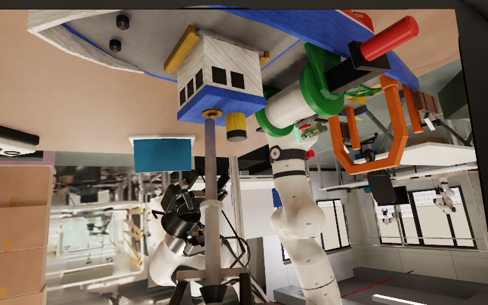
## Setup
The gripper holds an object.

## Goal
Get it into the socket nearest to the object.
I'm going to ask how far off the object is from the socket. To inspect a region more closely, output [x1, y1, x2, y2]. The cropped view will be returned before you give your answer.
[150, 80, 250, 180]
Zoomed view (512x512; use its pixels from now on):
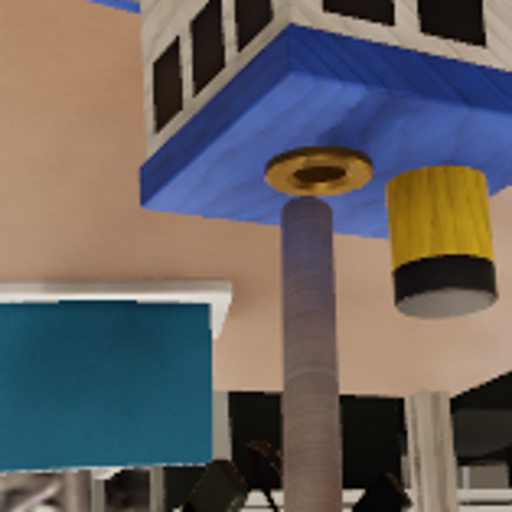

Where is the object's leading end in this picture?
(306, 204)

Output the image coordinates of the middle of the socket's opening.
(319, 178)

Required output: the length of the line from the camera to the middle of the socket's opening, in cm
21.9 cm

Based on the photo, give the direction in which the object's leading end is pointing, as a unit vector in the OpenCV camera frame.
[-0.09, -0.83, 0.56]

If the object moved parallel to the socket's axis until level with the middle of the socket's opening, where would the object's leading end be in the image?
(304, 177)

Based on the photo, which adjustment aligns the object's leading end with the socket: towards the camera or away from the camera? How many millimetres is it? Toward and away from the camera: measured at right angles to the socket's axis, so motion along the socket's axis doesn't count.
Away, 0.9 mm

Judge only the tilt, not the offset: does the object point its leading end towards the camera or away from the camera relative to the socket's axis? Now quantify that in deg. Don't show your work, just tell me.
Away, 20.9°
